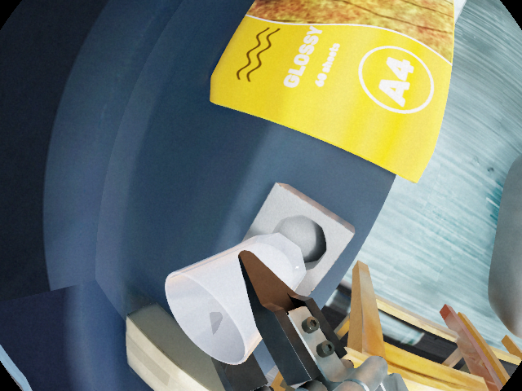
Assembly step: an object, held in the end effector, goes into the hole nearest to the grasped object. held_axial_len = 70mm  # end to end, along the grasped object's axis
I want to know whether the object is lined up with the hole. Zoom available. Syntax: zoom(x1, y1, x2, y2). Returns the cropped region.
zoom(170, 160, 370, 360)
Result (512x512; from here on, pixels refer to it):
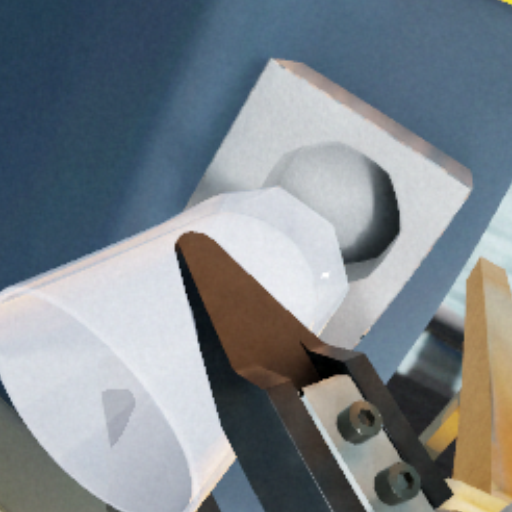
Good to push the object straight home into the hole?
Not yet. Tilt the object's back end 9° right and 10° toward the top of the picture, pivoting on its leading end. Move the object 5.9 mm right and 5.1 mm toward the top of the picture. Then push it straight in.
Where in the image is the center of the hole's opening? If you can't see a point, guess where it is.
x=326, y=215
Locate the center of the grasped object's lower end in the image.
x=275, y=258
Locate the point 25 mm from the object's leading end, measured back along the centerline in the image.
x=222, y=304
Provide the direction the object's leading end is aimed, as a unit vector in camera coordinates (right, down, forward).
[0.54, -0.18, 0.82]
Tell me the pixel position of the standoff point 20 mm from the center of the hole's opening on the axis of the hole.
x=308, y=231
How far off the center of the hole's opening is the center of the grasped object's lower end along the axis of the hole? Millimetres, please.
30.1 mm
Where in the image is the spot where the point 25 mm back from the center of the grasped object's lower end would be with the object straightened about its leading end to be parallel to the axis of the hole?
x=237, y=290
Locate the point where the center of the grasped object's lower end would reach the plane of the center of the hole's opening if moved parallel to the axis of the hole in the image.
x=307, y=230
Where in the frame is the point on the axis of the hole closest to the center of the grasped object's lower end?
x=297, y=241
